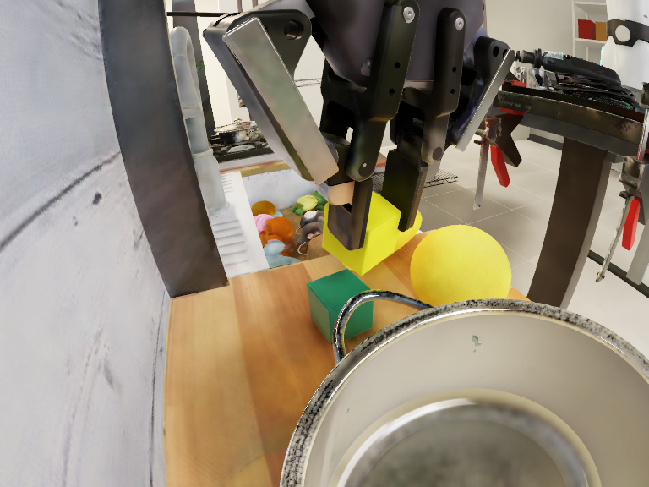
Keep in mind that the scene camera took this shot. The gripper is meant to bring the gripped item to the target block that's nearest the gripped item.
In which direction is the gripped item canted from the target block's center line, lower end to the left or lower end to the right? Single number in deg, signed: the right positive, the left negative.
-7.5
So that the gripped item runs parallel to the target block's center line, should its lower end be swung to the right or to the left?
Right
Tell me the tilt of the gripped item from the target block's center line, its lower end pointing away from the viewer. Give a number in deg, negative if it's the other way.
11.7
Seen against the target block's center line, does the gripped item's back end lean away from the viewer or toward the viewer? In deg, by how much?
11.7° toward
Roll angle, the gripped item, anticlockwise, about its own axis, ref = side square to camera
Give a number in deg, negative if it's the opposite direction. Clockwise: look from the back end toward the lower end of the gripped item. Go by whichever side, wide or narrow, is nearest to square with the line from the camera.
-34.7
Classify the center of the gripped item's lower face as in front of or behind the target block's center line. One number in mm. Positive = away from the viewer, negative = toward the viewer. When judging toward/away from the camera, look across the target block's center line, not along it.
5.0
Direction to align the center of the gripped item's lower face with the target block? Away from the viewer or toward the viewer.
Toward
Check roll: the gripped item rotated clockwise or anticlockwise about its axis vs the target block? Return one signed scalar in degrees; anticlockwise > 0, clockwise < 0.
16.0
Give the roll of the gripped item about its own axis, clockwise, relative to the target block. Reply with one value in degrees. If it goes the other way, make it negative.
-16.0
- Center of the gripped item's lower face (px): (358, 249)
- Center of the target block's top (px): (339, 287)
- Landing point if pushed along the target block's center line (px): (358, 281)
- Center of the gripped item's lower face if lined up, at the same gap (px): (337, 255)
